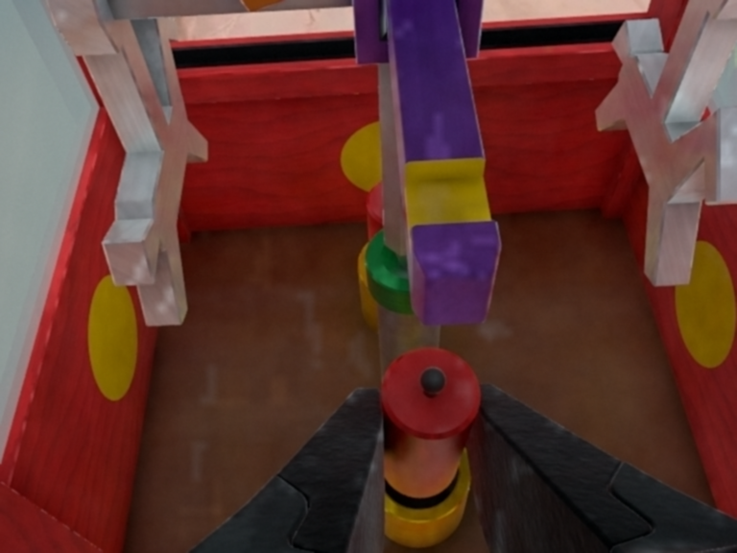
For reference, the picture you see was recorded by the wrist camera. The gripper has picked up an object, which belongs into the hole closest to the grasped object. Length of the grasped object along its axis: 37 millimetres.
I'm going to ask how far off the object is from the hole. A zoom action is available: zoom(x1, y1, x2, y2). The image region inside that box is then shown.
zoom(270, 283, 540, 553)
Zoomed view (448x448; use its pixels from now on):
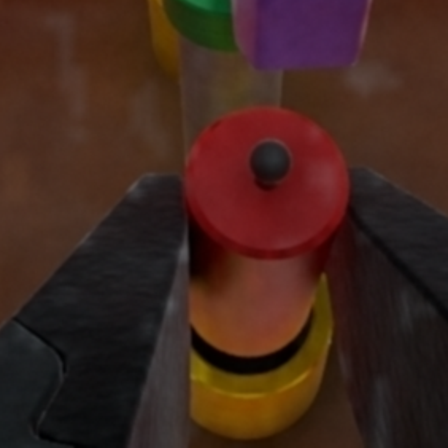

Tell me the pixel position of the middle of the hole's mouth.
(245, 307)

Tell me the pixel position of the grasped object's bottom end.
(246, 292)

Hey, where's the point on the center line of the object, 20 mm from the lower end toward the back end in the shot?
(258, 227)

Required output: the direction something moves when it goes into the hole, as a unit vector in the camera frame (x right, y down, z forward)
[0.04, 0.57, 0.82]

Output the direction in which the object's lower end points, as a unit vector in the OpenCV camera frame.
[0.01, 0.53, 0.85]

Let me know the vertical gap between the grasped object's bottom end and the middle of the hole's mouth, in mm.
6 mm

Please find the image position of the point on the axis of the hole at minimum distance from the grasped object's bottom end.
(246, 286)

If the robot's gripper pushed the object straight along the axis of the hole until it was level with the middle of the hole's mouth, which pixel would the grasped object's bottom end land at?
(245, 312)

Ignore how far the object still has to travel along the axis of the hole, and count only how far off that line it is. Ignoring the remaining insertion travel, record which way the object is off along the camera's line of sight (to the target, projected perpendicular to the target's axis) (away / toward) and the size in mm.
Toward, 1 mm

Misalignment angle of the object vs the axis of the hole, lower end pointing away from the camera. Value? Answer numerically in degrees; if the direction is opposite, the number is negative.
3

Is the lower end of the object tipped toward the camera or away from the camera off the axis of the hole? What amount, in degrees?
Away, 3 degrees

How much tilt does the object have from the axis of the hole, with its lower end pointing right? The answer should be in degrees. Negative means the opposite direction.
-2

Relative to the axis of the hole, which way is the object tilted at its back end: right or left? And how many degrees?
Right, 2 degrees
